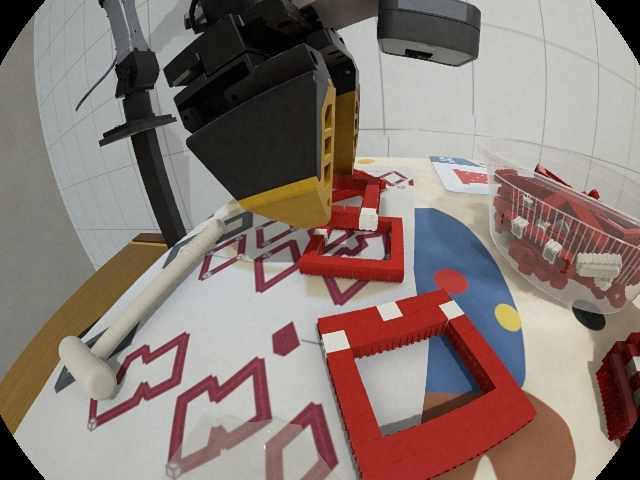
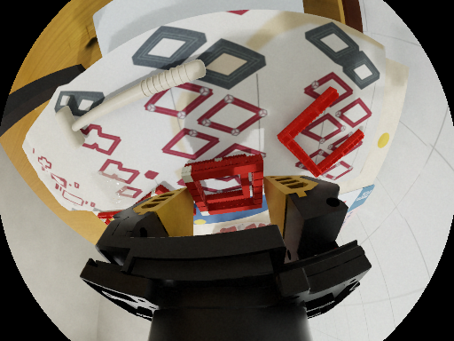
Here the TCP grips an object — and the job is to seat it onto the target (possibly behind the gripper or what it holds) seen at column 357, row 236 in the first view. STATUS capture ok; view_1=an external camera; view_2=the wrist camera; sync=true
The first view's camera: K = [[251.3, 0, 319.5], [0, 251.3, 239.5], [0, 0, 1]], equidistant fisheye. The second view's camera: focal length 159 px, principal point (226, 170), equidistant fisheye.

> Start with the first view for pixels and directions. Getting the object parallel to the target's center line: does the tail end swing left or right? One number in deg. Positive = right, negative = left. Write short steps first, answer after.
Leading end at (329, 201)
10 mm back along its center line: (329, 185)
If it were straight, that would be at (328, 185)
The difference has a component of 0.9 px right
At about 1.74 px/mm, that's 0.9 / 1.74 = 0.5 mm
Its tail end leans asin(0.5 / 10) = 3° that way, so its leading end points left
So: -3
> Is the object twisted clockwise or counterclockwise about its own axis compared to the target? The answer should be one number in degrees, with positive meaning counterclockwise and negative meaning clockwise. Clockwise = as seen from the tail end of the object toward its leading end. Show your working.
Across its leading end, its midline runs from (283, 198) to (380, 206)
Matched to the target, that would run from (283, 198) to (380, 205)
So it's rolled about 1° clockwise
So: -1
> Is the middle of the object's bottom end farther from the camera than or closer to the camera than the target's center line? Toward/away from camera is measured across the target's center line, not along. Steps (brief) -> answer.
The first view: leading end at (329, 201), target at (357, 236)
The second view: leading end at (226, 186), target at (220, 185)
Let g be the gap along the axis, d the offset away from the first view's camera, and s the offset to the right in the first view
s ≈ -14.7 mm
In the first view it looks 21.0 mm out along the axis: 0.86 g + 0.52 d + 0.03 s = 21.0
In the second view it looks 5.3 mm across the axis (right is positive): 0.93 d + 0.37 s = 5.3
Solving: g = 17.9 mm, d = 11.5 mm
So: farther
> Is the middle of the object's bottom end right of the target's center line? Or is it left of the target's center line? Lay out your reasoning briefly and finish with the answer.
Leading end at (329, 201), target at (357, 236)
Gap along the axis ≈ 18.1 mm
Pushed straight on, it lands at (332, 228)
Its miss has a component of 24.4 px left
Scale that way ≈ 1.66 px/mm
Offset = 24.4 / 1.66 = 14.7 mm
So: left
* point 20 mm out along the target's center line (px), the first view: (356, 205)
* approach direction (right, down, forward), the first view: [0.10, 0.85, 0.52]
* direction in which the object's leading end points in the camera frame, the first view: [0.04, 0.84, 0.54]
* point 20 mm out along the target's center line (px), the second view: (220, 202)
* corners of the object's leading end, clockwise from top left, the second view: (180, 165), (261, 153), (260, 201), (202, 209)
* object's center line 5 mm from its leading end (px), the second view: (227, 191)
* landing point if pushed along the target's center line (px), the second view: (225, 171)
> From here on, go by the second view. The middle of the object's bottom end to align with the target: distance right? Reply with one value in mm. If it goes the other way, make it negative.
-5.8
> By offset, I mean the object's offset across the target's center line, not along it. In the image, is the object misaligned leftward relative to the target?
No
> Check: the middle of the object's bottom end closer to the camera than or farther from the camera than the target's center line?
closer
